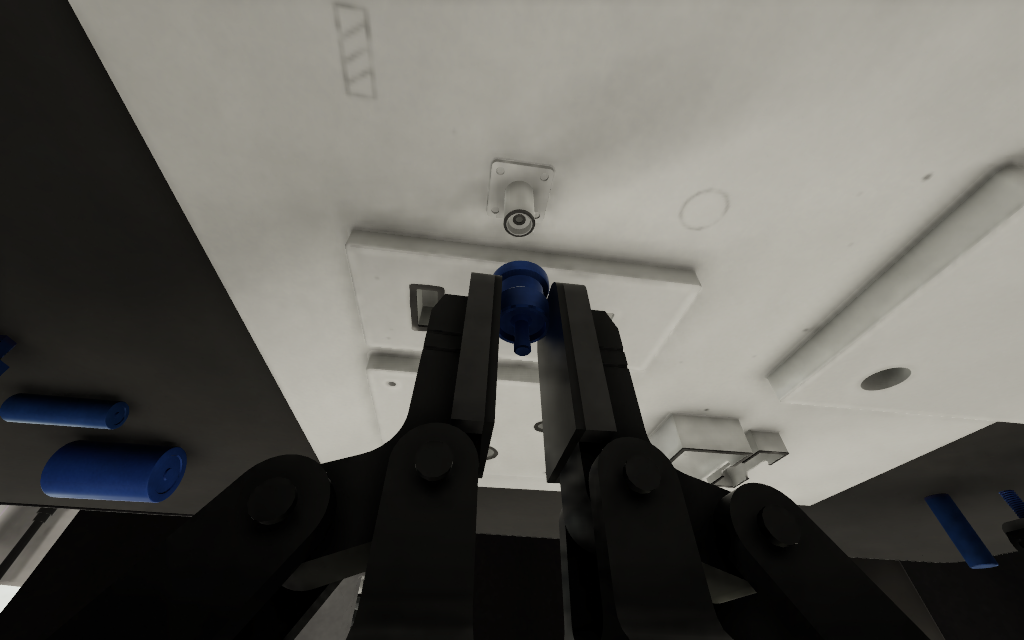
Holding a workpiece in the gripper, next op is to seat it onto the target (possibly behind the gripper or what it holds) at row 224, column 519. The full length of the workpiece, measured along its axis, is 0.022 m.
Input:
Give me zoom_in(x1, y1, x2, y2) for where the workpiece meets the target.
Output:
zoom_in(370, 160, 570, 360)
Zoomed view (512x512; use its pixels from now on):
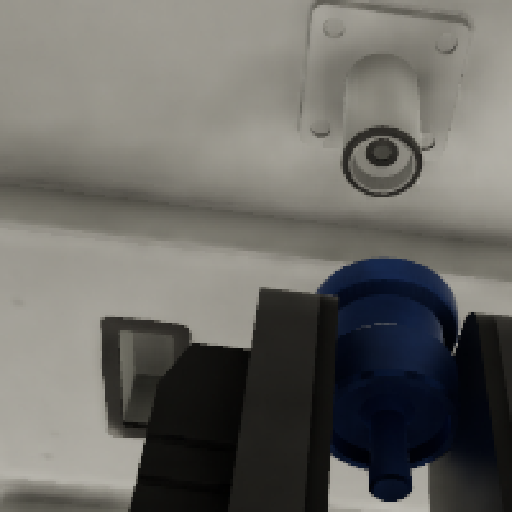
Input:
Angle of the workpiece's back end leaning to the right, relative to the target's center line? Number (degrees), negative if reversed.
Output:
0
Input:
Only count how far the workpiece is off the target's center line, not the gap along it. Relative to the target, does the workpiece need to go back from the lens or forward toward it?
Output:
Forward toward the lens, 7 mm.
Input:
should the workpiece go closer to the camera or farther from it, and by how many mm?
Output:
closer to the camera, 7 mm
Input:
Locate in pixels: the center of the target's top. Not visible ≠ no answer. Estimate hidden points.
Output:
(382, 165)
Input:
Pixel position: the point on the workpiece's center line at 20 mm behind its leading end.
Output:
(387, 468)
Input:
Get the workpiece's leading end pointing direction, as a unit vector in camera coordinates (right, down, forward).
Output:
[0.00, -0.72, 0.69]
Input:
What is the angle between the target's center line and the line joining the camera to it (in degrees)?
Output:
34°
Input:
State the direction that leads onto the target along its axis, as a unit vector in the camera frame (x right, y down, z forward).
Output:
[0.01, -0.74, 0.68]
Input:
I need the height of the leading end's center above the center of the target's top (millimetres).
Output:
15 mm
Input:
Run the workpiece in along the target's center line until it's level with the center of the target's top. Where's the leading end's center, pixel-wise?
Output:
(383, 222)
